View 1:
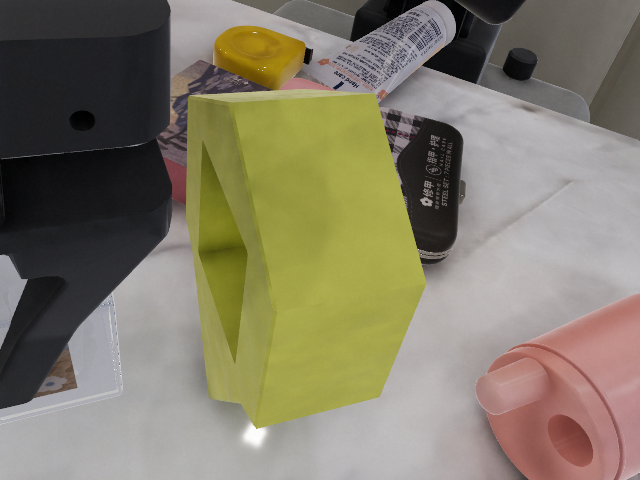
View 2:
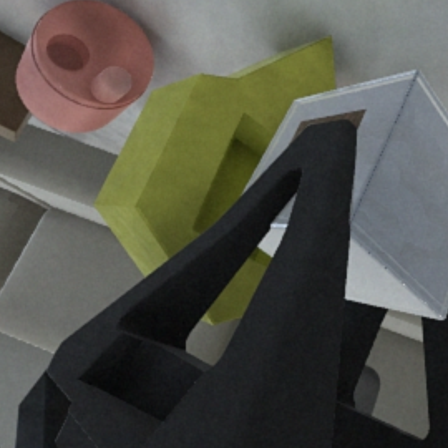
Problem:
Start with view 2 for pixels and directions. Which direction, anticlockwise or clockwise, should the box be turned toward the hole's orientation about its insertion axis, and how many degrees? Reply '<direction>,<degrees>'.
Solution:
anticlockwise,7
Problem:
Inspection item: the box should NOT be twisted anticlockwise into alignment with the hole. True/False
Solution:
False
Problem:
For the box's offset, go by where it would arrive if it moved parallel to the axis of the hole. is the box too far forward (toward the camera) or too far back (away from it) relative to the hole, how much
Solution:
too far forward, 7.2 mm
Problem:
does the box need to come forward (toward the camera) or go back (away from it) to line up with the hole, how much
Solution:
back, 7.2 mm
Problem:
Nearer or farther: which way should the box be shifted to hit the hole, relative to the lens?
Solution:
Farther
